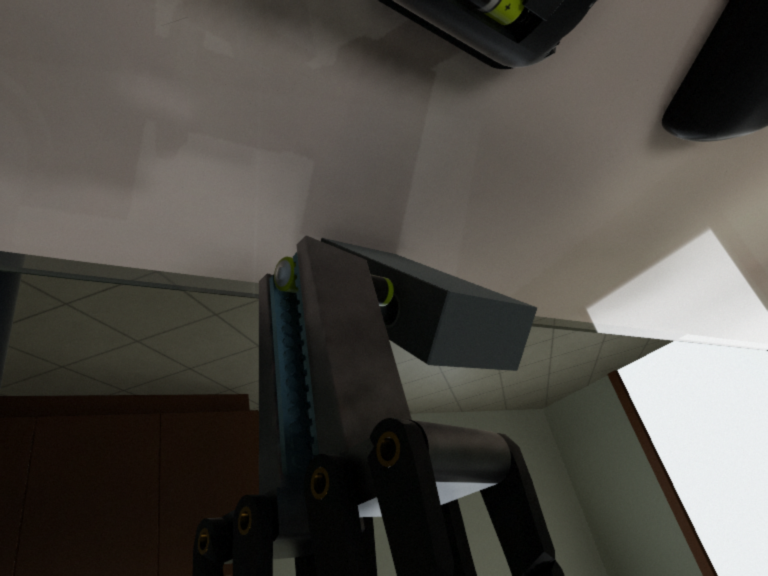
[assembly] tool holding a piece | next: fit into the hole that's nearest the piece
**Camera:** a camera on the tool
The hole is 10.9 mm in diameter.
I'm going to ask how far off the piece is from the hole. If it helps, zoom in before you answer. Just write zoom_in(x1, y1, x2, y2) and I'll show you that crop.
zoom_in(350, 210, 470, 330)
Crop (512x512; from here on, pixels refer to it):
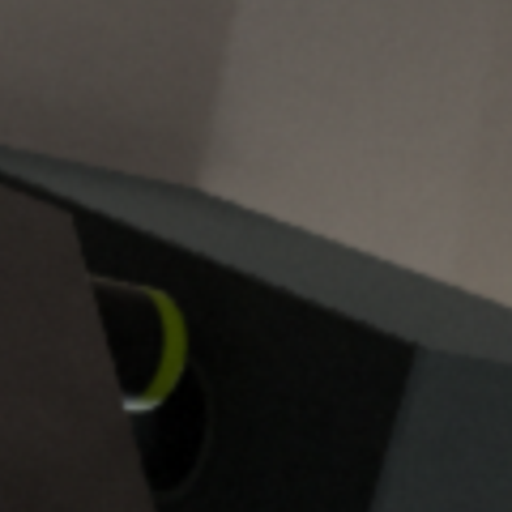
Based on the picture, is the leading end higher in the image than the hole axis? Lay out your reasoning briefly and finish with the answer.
Leading end at (145, 350), hole at (166, 426)
Gap along the axis ≈ 3.3 mm
Pushed straight in, it lands at (177, 356)
Its miss has a component of 71.4 px toward the top of the picture
Scale that way ≈ 11.9 px/mm
Offset = 71.4 / 11.9 = 6.0 mm
Final answer: yes
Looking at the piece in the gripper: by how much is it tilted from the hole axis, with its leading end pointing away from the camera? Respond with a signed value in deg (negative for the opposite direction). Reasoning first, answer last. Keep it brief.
If it were straight, the piece would be seen about 55° from end-on
It's seen about 44° from end-on
Its back end leans 55 - 44 = 11° nearer to the camera, so its leading end points further from the camera
Final answer: 11
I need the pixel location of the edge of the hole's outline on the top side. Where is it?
(176, 361)
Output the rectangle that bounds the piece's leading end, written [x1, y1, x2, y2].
[101, 289, 190, 411]
